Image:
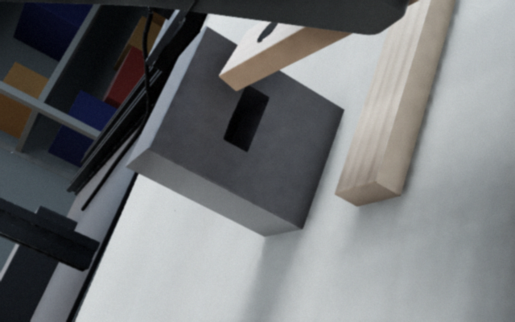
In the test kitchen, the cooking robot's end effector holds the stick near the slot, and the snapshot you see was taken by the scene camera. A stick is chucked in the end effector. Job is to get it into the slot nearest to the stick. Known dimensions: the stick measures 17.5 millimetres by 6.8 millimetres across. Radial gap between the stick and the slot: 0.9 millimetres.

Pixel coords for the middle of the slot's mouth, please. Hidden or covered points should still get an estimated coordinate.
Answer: [246, 117]
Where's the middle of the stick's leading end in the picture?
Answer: [241, 60]
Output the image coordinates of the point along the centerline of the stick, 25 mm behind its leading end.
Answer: [295, 29]
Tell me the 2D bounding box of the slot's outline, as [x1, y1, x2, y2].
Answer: [222, 83, 269, 152]
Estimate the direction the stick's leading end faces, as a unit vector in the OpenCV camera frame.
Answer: [-0.53, 0.15, 0.83]
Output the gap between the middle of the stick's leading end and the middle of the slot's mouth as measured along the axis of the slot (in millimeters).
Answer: 13.5 mm
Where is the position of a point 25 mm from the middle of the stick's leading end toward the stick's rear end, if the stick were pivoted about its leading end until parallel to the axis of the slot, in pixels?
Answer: [284, 23]
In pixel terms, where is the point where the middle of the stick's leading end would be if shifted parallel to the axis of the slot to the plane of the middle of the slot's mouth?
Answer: [223, 76]
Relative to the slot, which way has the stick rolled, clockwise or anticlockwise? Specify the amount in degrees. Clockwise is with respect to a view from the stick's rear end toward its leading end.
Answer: Clockwise, 8°
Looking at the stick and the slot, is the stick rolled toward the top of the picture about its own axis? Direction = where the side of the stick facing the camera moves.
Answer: Yes
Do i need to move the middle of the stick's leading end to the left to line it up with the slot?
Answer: No
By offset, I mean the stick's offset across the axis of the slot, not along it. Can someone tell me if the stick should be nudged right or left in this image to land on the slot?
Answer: It should be nudged right.
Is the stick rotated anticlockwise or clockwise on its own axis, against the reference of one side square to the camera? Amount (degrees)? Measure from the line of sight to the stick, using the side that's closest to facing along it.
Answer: Anticlockwise, 23°
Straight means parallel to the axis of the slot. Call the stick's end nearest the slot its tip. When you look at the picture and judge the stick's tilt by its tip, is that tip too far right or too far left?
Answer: The tip is too far left.
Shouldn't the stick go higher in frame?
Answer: No
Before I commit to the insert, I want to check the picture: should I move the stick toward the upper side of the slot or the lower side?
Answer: Move it toward the lower side in the picture.
